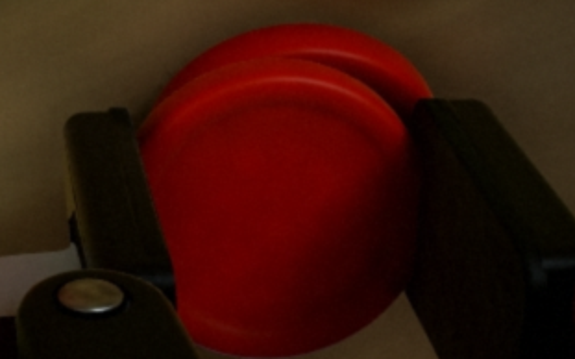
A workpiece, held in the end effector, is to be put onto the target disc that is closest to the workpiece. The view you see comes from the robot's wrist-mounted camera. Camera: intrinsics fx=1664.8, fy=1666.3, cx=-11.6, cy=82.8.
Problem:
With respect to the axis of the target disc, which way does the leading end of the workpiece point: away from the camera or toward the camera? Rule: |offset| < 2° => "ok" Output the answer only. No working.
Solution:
Away

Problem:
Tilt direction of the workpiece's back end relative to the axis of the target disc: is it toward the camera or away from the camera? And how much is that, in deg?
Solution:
15° toward

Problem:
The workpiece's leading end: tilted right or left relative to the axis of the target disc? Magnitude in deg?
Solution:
5° left

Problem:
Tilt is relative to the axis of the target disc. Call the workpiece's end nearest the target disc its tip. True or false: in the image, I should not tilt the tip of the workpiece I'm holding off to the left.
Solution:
True

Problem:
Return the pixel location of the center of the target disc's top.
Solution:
[295, 174]

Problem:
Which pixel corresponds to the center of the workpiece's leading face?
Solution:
[265, 200]

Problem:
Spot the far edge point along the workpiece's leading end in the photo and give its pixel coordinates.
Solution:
[297, 332]

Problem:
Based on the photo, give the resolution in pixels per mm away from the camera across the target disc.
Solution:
7.3

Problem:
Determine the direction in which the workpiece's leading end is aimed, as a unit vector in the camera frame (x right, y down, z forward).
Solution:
[-0.01, -0.34, 0.94]

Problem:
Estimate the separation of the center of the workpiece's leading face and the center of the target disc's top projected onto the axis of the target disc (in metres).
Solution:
0.0042

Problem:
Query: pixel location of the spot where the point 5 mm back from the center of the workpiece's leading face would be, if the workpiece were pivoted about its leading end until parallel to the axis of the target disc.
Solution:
[272, 232]

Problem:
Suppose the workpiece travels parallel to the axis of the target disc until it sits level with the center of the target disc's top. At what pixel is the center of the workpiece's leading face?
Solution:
[260, 174]
